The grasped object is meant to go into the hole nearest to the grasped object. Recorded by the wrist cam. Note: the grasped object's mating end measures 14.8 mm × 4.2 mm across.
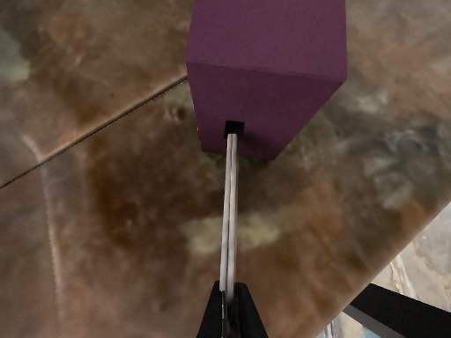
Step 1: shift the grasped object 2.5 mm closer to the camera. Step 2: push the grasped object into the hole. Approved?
Not yet. Tilt the grasped object's rear end 4° left, pivoting on its leading end. Turn it 9° clockwise, as seen from its rear end. Then make that move, and push it straight in.
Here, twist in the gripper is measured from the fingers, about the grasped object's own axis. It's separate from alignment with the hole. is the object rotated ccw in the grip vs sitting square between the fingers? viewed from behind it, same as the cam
yes
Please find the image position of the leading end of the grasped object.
(233, 139)
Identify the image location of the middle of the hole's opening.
(235, 131)
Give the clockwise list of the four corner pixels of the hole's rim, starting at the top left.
(225, 119), (248, 122), (242, 141), (223, 138)
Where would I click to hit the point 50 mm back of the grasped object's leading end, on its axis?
(229, 257)
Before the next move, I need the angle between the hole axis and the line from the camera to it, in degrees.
66°
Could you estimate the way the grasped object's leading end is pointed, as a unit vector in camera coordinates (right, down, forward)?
[0.05, -0.96, 0.27]
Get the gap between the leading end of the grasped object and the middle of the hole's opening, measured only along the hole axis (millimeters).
3.0 mm
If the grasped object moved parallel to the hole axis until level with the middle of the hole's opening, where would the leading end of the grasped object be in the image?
(234, 133)
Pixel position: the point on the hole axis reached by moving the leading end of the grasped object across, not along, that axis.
(234, 137)
